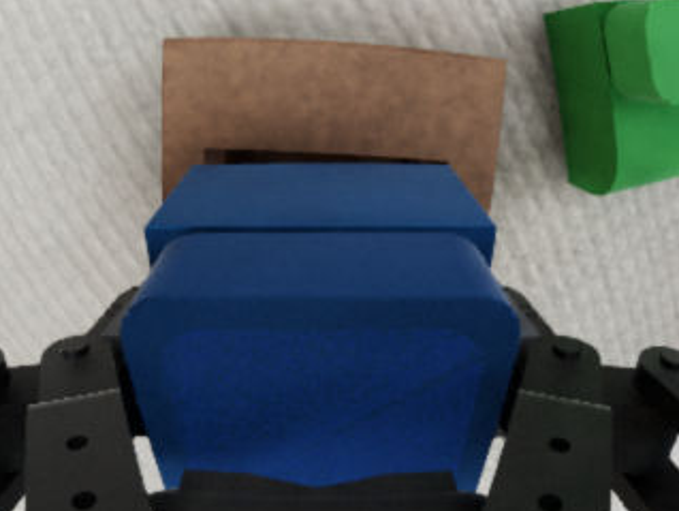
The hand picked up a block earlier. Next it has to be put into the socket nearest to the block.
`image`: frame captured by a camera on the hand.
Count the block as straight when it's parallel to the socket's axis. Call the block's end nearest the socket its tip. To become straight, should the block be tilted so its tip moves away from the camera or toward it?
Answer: It should be tilted so its tip moves away from the camera.
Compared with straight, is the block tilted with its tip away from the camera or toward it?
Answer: It's tilted with its tip toward the camera.
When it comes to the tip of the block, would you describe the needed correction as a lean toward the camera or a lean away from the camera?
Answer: Away
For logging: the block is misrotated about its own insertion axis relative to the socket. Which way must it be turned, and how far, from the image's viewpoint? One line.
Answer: clockwise 3.5 degrees
